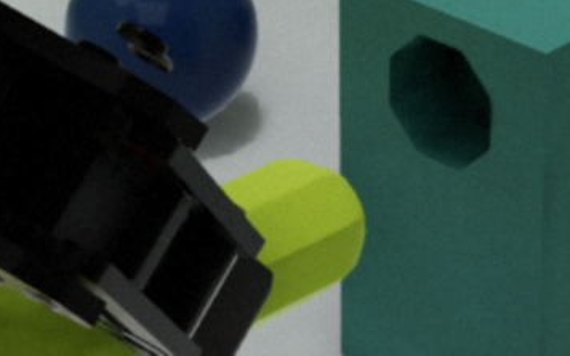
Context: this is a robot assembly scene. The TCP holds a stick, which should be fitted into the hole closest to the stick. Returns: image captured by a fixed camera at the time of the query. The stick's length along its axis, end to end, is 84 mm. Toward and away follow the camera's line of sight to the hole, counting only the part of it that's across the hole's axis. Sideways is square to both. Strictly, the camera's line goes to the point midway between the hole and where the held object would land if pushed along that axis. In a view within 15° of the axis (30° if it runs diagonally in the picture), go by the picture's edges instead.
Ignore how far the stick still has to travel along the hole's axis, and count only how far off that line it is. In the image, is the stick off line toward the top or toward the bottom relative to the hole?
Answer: Toward the bottom

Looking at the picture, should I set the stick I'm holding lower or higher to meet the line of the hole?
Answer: higher

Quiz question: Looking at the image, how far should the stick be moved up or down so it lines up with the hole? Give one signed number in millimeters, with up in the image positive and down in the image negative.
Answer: +7 mm

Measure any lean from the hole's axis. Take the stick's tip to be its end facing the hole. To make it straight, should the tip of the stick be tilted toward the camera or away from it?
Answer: The tip should be tilted 4.1° toward the camera.

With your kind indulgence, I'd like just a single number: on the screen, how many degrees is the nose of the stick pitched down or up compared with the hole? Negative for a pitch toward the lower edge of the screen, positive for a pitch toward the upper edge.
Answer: -1.9°

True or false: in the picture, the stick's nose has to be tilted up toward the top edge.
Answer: True
